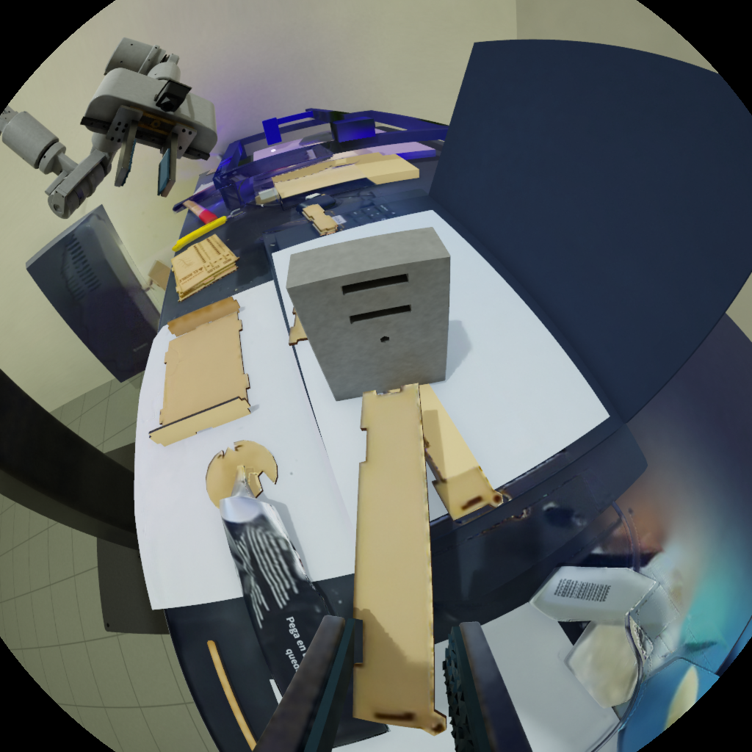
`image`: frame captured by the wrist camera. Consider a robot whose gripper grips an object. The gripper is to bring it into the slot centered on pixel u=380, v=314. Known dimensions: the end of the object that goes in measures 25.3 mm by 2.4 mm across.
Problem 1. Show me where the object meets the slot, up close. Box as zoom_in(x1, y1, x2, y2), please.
zoom_in(120, 240, 510, 630)
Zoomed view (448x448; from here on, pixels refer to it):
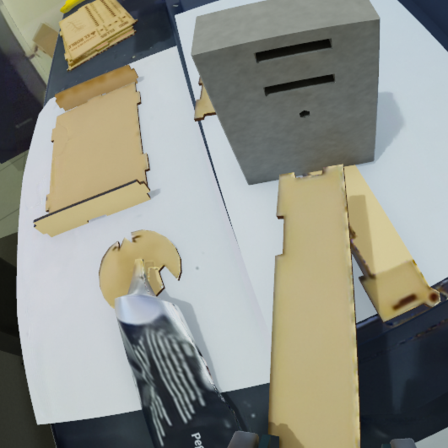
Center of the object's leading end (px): (311, 170)
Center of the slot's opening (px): (299, 85)
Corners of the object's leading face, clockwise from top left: (279, 174), (342, 163), (344, 167), (281, 178)
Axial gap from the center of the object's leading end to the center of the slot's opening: 27.2 mm
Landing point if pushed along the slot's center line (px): (301, 118)

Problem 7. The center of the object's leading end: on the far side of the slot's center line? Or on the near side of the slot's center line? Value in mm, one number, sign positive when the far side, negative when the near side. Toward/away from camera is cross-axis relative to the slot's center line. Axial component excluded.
19.2

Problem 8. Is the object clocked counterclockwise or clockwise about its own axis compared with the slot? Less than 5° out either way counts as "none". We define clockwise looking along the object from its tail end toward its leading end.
Counterclockwise

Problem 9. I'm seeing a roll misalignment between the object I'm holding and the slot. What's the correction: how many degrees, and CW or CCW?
9° CW

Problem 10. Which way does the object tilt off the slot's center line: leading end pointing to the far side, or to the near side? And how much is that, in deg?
Far side, 6°

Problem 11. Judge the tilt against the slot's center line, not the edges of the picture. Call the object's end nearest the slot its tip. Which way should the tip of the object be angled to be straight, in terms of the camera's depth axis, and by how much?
Toward the camera, 6°

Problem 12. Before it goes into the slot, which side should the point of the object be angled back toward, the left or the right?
It should be angled back toward the left.

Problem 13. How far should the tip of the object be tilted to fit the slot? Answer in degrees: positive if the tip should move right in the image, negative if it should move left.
-8°
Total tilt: 10°
